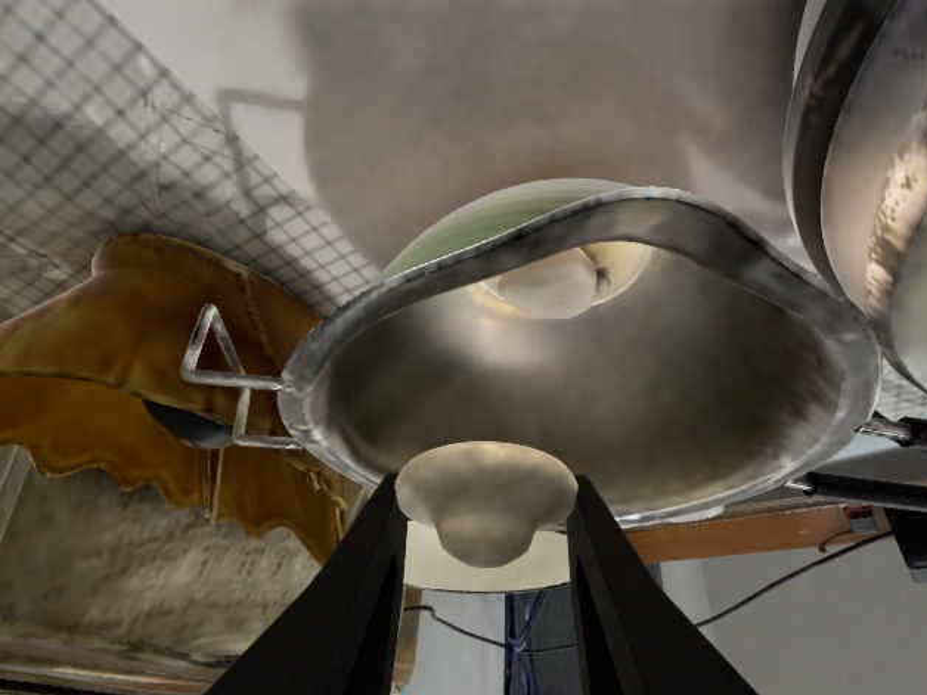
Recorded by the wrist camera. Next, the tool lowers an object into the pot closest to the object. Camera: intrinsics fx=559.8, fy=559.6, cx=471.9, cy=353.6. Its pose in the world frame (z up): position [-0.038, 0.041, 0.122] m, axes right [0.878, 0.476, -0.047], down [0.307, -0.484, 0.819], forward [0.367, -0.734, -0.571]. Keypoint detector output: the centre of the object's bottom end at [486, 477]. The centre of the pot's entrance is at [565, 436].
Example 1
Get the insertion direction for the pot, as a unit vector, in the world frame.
[0.00, 0.00, -1.00]
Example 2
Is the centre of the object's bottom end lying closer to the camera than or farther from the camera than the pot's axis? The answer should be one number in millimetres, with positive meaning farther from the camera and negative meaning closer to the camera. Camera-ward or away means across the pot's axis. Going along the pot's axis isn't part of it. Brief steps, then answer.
Leading end at [486, 477], pot at [565, 436]
Gap along the axis ≈ 15.7 mm
Pushed straight in, it lands at [488, 409]
Its miss has a component of 27.5 px closer to the camera
Scale that way ≈ 2.09 px/mm
Offset = 27.5 / 2.09 = 13.2 mm
Final answer: -13.2
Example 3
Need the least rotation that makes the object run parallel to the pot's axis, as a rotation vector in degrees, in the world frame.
[2, 0, 0]
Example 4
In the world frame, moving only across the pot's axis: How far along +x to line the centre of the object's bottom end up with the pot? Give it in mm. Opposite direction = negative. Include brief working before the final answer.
Move right ≈ 17.3 mm, along [0.83, 0.55, 0.00]
Move farther from the camera ≈ 13.1 mm, along [0.55, -0.83, 0.00]
x: 17.3 × 0.83 + 13.1 × 0.55 = 21.6 mm
Final answer: 21.6
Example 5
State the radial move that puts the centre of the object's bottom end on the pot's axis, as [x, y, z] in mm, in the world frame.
[21.6, -1.4, 0.0]
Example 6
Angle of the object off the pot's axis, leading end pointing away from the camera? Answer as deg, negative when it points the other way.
1
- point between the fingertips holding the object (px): [486, 492]
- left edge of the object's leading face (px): [401, 478]
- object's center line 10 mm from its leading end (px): [485, 526]
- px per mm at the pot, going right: 4.3
